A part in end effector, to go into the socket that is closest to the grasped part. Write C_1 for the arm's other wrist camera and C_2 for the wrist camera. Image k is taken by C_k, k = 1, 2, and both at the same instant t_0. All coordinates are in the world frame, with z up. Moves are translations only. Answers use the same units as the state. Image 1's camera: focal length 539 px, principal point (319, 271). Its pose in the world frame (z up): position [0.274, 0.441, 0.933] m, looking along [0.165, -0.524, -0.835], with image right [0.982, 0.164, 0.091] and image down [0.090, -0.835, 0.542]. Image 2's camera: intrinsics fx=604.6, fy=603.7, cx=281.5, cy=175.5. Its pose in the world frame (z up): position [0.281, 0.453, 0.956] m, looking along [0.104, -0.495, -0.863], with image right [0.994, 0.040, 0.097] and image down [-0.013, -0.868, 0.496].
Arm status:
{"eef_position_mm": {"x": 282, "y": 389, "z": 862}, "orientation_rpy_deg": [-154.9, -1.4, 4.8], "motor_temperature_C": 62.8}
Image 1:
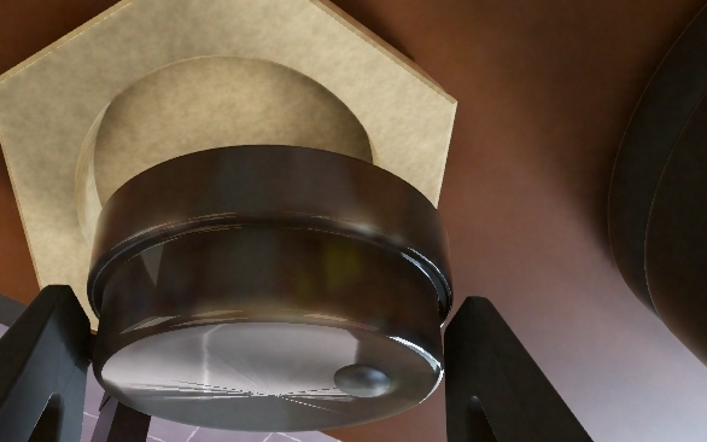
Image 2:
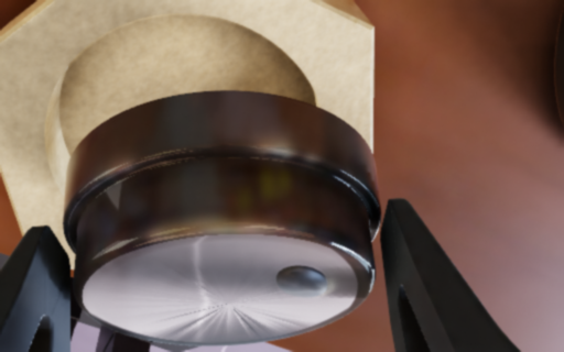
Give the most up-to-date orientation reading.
[-154.9, -1.4, 4.8]
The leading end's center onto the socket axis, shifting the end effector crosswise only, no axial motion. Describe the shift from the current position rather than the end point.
{"x": -8, "y": 0, "z": 0}
